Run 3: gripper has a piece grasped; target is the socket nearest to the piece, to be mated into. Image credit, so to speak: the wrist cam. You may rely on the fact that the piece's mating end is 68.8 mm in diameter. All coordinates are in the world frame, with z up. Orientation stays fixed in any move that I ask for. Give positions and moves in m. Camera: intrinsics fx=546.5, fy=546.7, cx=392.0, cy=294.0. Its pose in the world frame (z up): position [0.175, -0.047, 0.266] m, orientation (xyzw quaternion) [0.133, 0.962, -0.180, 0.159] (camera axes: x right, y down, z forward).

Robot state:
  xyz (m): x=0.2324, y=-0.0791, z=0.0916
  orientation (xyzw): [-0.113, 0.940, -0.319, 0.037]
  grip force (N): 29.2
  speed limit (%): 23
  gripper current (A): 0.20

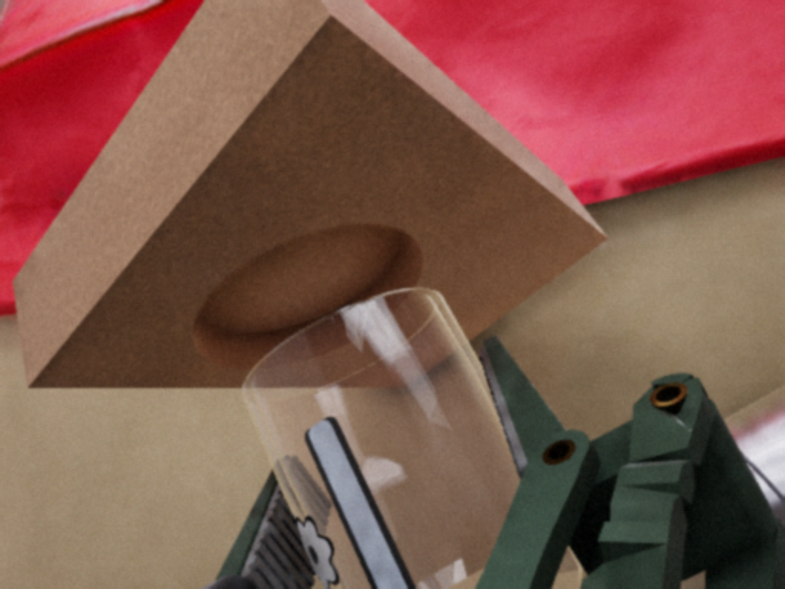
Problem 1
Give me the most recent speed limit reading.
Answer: 23%
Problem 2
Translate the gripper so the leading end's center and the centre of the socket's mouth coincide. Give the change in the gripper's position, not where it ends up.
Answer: x=0.0039, y=-0.0133, z=0.0092
